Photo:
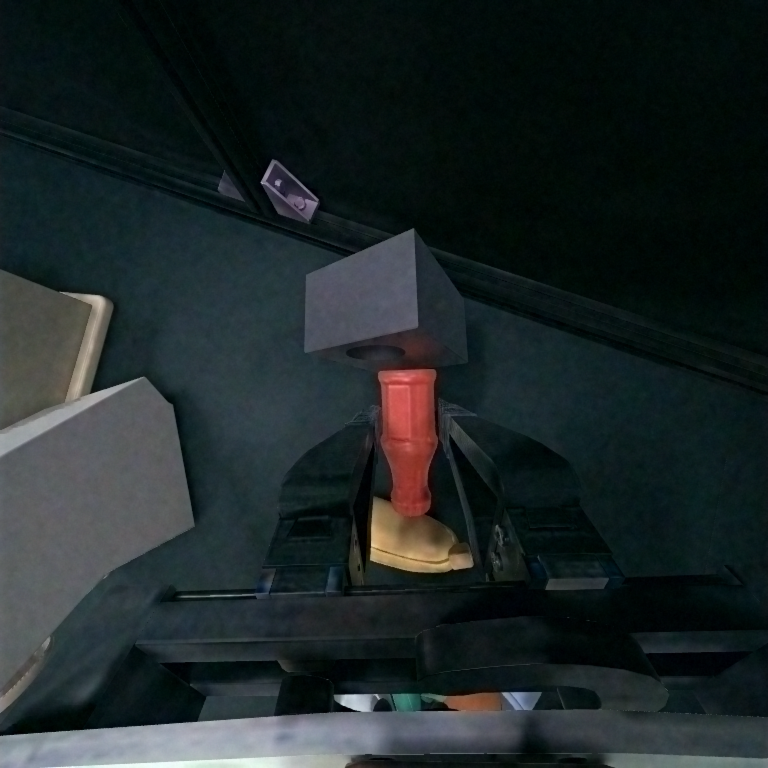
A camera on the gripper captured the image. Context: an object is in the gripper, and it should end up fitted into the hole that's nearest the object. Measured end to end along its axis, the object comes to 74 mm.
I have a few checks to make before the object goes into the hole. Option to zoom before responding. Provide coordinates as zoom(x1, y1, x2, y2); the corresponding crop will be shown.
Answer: zoom(220, 260, 530, 570)
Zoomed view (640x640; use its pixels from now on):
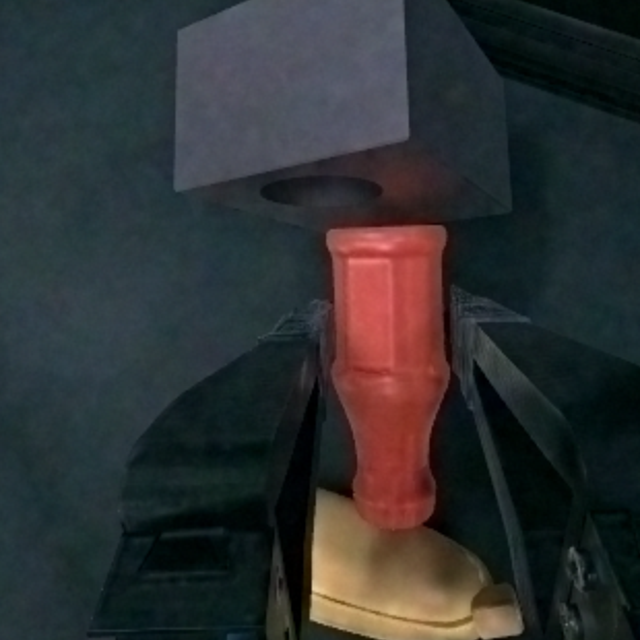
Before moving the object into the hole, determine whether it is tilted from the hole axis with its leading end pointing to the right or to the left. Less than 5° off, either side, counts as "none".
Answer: none
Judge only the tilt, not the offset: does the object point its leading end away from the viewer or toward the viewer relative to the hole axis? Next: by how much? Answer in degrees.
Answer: Toward, 12°
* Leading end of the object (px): (385, 226)
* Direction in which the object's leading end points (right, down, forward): [-0.04, -1.00, -0.05]
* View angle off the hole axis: 75°
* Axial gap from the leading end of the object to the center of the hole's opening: 9 mm
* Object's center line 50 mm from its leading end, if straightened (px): (393, 430)
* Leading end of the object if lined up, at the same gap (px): (322, 228)
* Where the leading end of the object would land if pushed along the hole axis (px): (384, 190)
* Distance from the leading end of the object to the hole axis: 16 mm
